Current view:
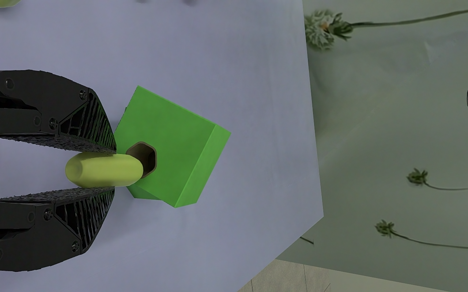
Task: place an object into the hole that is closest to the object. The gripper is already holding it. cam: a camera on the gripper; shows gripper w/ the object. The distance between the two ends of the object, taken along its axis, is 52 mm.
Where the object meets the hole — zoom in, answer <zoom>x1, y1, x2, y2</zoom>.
<zoom>30, 80, 170, 220</zoom>
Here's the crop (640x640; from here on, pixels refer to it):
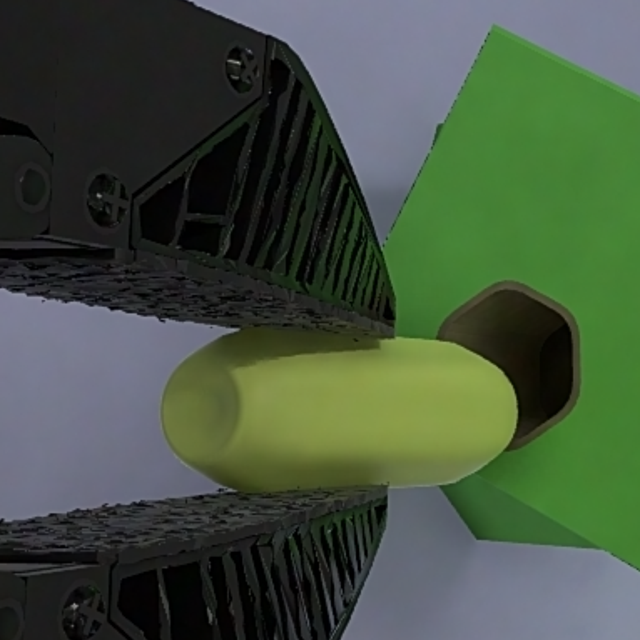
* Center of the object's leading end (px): (481, 413)
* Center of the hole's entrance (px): (506, 365)
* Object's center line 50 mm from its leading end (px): (216, 409)
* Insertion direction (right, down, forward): [0.22, 0.09, 0.97]
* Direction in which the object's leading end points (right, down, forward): [0.34, 0.08, 0.94]
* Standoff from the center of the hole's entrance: 1.7 mm
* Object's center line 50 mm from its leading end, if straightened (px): (263, 405)
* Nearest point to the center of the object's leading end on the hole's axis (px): (501, 364)
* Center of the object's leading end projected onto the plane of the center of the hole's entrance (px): (487, 413)
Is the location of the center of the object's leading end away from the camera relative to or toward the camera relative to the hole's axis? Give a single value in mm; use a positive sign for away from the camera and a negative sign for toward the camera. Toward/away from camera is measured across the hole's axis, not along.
2.5
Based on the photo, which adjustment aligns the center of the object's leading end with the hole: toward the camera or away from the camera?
Toward
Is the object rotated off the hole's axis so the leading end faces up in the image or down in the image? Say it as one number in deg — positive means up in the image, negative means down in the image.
1
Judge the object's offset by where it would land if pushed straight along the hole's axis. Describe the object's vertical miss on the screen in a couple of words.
Too far down
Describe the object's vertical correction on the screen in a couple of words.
Move it up
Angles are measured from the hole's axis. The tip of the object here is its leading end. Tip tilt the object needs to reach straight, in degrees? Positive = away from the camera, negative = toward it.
+8°
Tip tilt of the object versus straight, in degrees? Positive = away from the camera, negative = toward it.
-8°
